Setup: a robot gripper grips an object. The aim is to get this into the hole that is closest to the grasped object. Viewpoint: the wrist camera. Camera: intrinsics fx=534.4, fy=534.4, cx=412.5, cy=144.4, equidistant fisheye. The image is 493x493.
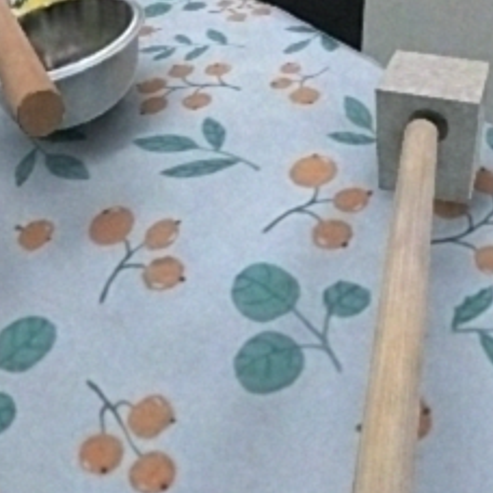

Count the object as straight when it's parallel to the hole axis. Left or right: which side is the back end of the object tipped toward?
Right

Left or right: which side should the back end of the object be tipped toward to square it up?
Left

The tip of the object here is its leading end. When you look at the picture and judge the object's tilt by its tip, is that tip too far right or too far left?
The tip is too far left.

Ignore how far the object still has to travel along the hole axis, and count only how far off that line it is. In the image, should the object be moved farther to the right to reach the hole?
Yes

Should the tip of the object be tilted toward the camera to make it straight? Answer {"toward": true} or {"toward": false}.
{"toward": true}

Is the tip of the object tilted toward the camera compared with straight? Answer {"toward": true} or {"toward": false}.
{"toward": false}

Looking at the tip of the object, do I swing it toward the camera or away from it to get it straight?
Toward
